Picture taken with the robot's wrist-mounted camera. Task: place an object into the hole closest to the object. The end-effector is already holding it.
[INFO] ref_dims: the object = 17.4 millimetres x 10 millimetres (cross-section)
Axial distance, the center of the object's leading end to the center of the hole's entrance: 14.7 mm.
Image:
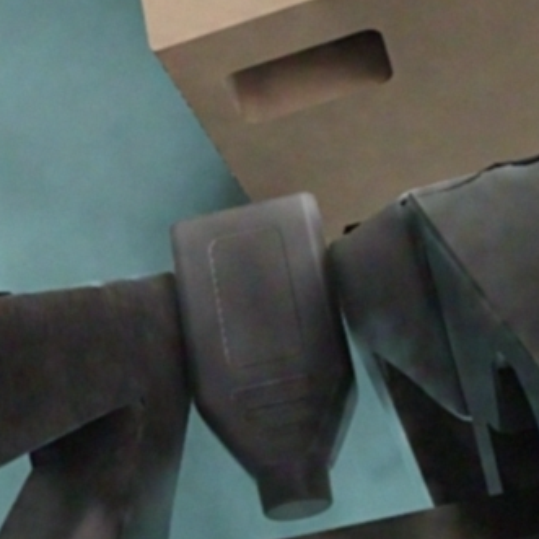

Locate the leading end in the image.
(246, 223)
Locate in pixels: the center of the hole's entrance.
(309, 78)
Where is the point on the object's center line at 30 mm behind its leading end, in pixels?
(290, 464)
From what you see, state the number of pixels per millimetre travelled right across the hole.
8.5
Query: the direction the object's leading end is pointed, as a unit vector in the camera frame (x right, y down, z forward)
[-0.16, -0.87, 0.46]
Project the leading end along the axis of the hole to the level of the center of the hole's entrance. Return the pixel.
(225, 119)
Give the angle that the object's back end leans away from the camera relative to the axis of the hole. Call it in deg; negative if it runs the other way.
-4
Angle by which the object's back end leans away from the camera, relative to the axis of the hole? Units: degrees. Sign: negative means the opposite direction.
-4
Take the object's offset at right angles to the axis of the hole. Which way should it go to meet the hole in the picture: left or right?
Right
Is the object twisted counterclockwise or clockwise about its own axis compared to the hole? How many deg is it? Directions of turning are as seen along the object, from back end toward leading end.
Clockwise, 7°
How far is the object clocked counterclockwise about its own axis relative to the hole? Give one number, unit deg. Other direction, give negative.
-7
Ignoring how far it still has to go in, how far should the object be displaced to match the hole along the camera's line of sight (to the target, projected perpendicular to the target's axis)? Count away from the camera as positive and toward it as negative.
-5 mm
